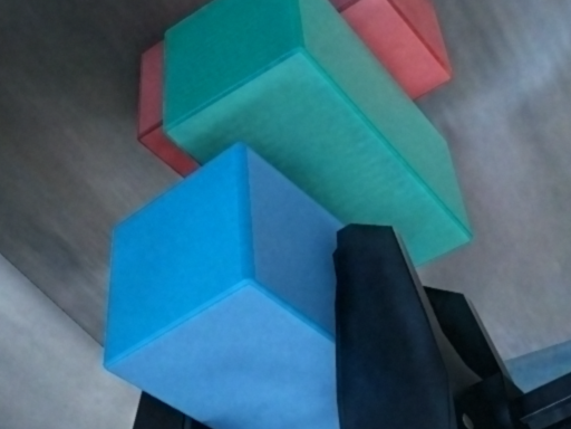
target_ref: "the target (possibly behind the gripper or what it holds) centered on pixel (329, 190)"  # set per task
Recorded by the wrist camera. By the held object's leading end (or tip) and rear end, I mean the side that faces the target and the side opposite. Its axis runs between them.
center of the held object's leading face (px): [295, 273]
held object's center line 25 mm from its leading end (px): [306, 396]
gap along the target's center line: 16 mm
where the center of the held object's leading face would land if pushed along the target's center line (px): [289, 204]
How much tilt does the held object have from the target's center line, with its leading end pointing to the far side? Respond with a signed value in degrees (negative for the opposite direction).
+1
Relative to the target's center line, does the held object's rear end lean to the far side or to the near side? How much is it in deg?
near side, 1°
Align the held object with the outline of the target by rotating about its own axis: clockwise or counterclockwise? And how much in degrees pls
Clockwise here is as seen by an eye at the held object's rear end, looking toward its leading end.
clockwise, 5°
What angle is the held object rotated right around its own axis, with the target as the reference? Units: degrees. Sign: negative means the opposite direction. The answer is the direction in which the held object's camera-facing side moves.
-5
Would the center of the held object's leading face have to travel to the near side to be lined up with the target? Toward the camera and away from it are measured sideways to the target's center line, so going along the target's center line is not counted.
yes
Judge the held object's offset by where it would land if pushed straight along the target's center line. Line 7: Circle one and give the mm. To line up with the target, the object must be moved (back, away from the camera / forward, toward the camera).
Forward, toward the camera, 2 mm
